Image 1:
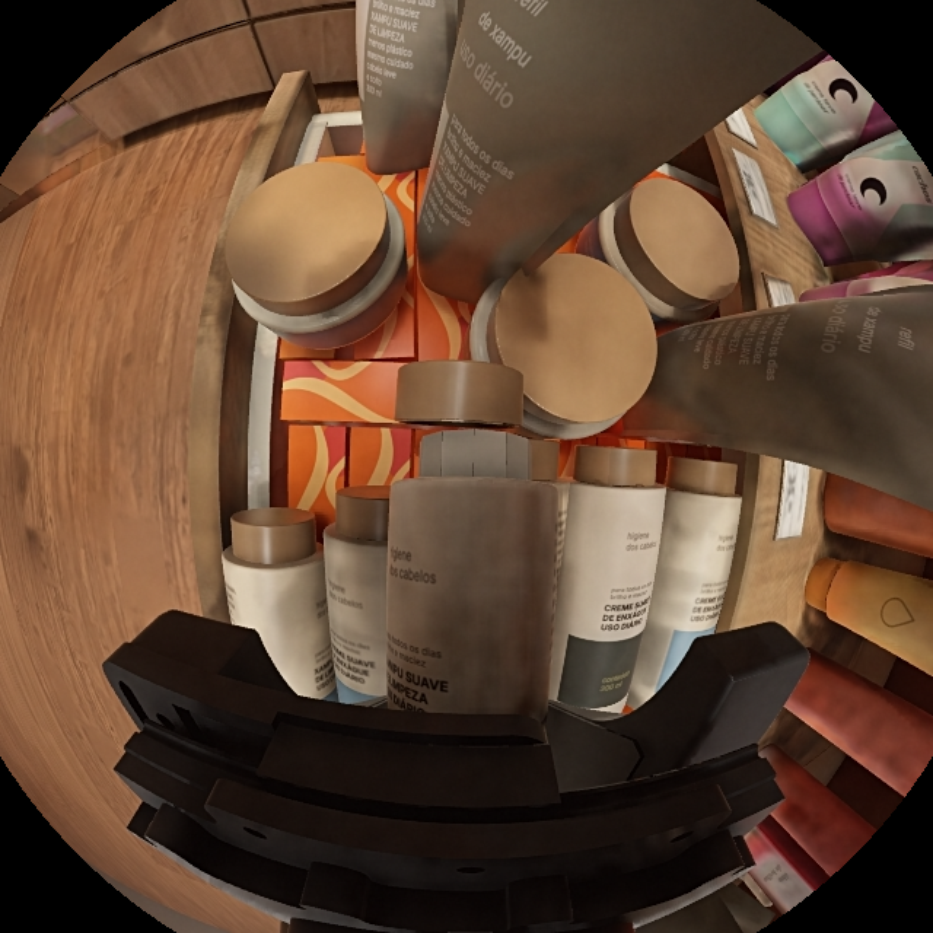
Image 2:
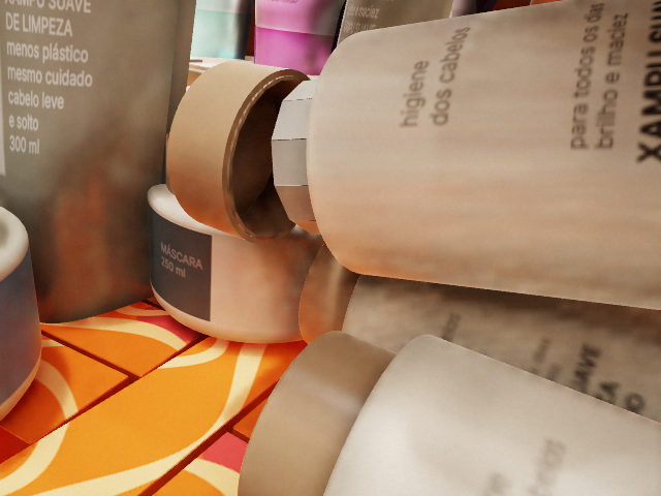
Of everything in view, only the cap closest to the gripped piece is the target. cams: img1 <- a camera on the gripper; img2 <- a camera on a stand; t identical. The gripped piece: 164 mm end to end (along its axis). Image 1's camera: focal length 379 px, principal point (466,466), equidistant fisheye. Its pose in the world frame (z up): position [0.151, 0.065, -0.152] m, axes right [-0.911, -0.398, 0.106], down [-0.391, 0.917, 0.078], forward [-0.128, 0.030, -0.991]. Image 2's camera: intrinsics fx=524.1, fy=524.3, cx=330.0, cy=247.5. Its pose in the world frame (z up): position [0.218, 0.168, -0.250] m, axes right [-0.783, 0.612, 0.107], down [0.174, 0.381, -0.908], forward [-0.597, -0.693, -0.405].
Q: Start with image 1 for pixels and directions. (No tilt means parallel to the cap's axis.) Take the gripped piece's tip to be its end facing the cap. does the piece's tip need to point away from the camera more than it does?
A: no
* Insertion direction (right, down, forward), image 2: [-0.85, -0.29, 0.44]
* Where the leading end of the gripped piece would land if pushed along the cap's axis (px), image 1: (476,425)
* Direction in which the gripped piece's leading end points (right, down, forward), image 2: [-0.85, -0.08, 0.52]
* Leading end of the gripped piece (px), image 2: (317,158)
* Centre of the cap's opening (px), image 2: (283,161)
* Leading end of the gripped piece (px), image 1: (475,443)
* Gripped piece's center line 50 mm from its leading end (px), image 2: (511,156)
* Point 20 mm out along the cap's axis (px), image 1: (455,480)
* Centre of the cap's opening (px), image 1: (458,424)
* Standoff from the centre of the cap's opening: 0.0063 m
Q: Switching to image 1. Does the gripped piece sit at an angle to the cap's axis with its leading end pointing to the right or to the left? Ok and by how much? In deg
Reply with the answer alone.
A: Left, 1.0°
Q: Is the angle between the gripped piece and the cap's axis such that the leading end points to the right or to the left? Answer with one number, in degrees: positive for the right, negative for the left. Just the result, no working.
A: -1.0
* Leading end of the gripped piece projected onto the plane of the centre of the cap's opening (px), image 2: (297,153)
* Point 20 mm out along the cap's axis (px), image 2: (350,178)
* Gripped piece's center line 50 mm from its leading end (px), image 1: (471,585)
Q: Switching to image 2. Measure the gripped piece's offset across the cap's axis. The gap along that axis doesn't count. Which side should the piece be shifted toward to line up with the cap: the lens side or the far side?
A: the lens side
